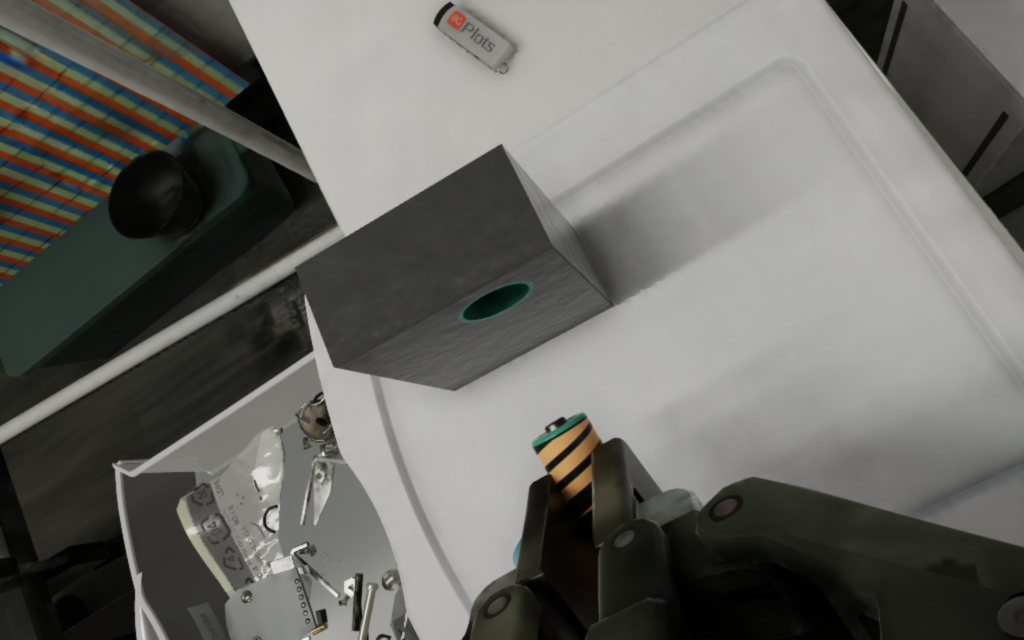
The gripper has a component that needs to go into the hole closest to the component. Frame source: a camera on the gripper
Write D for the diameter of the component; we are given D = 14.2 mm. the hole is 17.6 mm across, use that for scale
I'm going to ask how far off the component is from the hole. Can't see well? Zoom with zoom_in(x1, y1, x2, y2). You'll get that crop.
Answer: zoom_in(330, 210, 650, 530)
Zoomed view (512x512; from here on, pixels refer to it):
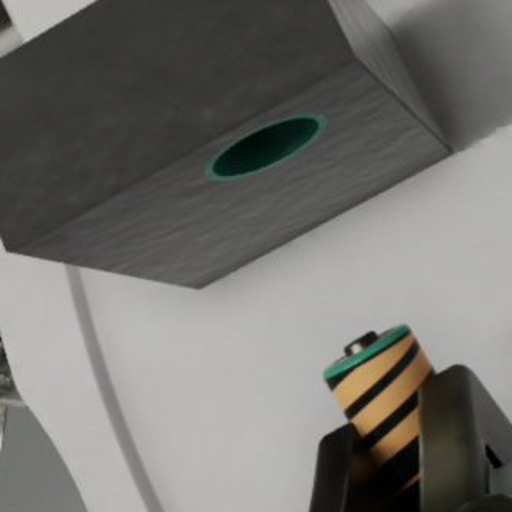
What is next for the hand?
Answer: Swing the component's rear end 6° left and 12° towards the camera, pivoting on its leading end. Move the component 4.7 mm away from the camera. Then push it straight in.
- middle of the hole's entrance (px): (266, 147)
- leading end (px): (358, 339)
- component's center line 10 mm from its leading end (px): (394, 400)
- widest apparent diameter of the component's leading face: 95 px
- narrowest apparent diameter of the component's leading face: 6 px
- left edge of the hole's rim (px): (213, 172)
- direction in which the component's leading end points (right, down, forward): [-0.51, -0.86, 0.08]
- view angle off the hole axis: 72°
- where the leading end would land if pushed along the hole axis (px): (264, 138)
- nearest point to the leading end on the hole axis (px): (358, 344)
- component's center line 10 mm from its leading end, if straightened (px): (388, 404)
